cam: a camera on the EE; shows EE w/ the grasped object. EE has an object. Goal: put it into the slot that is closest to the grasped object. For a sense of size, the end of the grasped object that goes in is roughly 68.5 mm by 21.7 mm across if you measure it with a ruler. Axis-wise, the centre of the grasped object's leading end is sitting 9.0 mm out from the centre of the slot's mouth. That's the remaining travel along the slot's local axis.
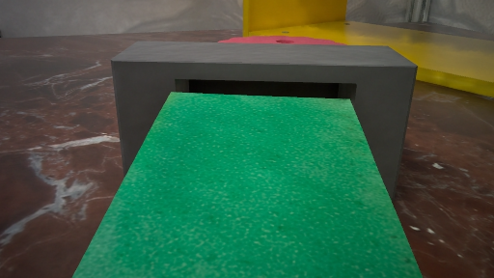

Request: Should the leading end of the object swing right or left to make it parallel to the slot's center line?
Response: Left

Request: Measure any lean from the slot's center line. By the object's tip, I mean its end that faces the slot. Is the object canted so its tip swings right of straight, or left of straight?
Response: Right

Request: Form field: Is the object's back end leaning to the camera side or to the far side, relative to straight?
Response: The back end leans 6° to the far side.

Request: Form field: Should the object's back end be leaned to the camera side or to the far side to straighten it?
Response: The back end should be leaned 6° to the camera side.
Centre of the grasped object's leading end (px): (259, 119)
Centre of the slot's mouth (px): (264, 112)
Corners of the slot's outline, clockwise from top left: (174, 78), (357, 82), (349, 143), (178, 139)
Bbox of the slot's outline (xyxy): [174, 78, 357, 143]
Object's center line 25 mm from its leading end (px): (257, 152)
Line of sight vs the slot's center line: 20°
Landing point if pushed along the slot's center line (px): (258, 112)
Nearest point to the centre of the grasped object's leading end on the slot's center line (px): (265, 119)
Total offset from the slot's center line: 0.24 cm
